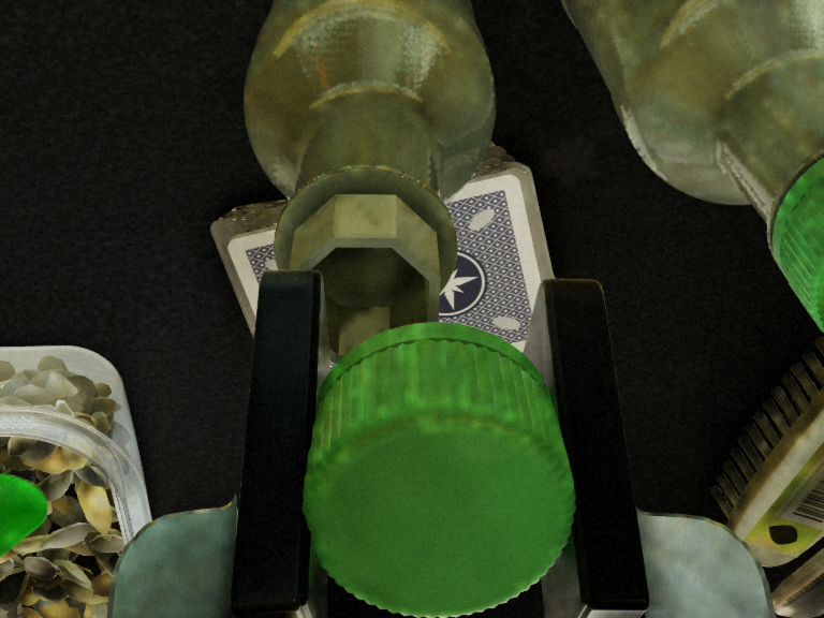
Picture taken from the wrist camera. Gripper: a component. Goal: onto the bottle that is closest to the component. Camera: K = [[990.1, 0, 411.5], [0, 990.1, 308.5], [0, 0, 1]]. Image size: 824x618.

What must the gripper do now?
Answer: Tilt the component's tail end 5° farther from the camera, pivoting on its leading end. Move the component 8.0 mm left and 1.7 mm farther from the camera. Then slide it straight on.
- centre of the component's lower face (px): [432, 427]
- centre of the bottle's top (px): [363, 303]
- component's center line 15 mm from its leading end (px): [439, 519]
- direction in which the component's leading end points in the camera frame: [-0.03, -0.47, 0.88]
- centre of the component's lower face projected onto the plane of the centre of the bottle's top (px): [424, 292]
